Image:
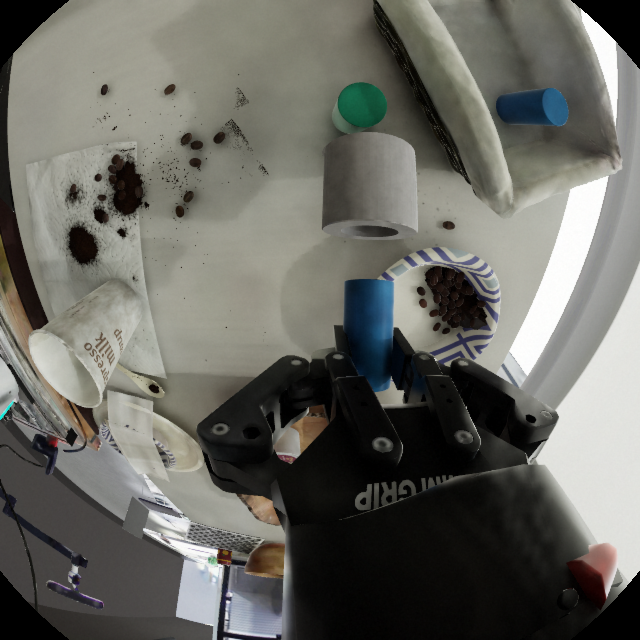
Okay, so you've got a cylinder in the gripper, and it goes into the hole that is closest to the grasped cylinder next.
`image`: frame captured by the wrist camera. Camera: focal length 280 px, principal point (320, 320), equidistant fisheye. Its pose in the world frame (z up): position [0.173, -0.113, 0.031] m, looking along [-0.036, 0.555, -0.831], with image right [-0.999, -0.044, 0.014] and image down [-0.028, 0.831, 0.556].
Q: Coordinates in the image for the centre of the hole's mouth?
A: (369, 231)
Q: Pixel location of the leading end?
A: (369, 281)
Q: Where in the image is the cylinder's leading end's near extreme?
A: (369, 278)
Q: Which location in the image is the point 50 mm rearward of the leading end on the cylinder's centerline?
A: (366, 368)
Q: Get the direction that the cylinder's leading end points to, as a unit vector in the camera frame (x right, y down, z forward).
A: [0.02, -1.00, -0.03]
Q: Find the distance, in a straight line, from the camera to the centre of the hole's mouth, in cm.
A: 16.1 cm
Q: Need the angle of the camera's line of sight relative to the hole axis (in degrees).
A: 78°
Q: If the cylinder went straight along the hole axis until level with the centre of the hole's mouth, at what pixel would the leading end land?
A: (370, 232)
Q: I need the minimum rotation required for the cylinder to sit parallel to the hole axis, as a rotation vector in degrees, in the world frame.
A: [-5, 0, 0]
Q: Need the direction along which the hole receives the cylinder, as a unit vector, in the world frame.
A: [0.00, -0.89, -0.45]
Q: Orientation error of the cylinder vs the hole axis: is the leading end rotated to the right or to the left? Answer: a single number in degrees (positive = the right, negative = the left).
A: -1
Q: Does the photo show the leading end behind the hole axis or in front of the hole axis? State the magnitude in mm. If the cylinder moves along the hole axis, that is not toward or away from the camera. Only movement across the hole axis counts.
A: Hard to tell from this view: probably between 1.0 mm behind and 13.0 mm behind. I'd look again from closer, or from another side.
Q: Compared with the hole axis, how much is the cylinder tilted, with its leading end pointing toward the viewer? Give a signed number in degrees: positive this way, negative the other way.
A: -5
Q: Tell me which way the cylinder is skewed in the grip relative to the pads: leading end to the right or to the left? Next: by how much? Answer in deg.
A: left, 1°
